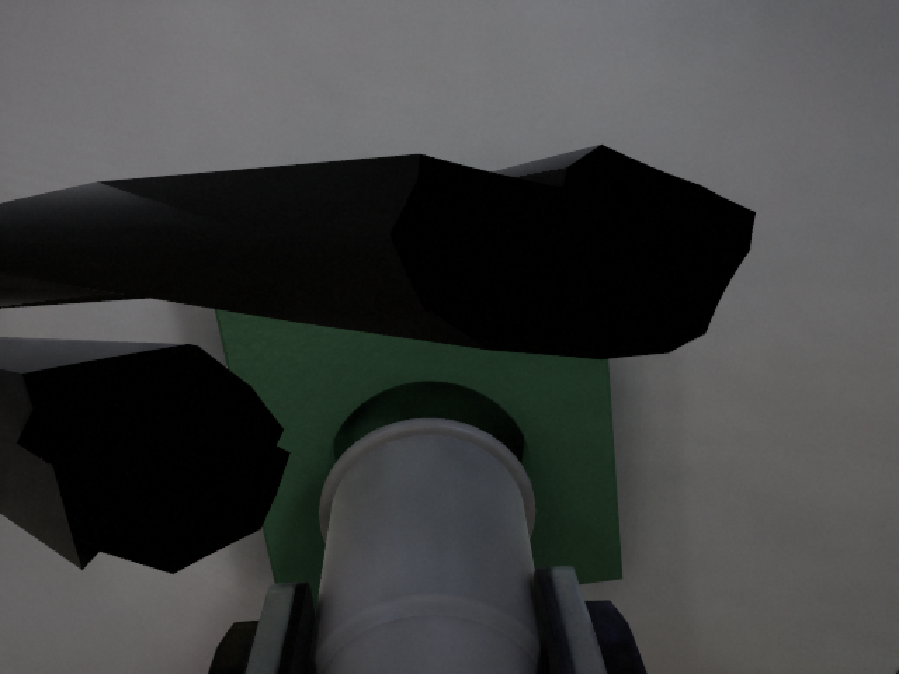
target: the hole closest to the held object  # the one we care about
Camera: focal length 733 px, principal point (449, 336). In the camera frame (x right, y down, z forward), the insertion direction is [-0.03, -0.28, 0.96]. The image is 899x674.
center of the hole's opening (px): (429, 478)
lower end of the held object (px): (427, 509)
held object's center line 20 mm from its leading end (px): (428, 568)
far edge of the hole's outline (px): (430, 569)
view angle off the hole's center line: 27°
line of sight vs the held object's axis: 34°

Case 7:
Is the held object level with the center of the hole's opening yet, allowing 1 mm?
no
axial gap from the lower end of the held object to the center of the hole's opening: 15.3 mm

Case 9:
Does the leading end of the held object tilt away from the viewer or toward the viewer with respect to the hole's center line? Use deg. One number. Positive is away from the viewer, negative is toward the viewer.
-5

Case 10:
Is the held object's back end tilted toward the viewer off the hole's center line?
no

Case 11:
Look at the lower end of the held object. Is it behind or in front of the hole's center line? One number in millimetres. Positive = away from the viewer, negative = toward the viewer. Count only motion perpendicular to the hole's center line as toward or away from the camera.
-0.5

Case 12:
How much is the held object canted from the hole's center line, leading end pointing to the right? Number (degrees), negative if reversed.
0

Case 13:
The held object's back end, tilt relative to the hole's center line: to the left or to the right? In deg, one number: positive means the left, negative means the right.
0
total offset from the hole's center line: 0.7 mm
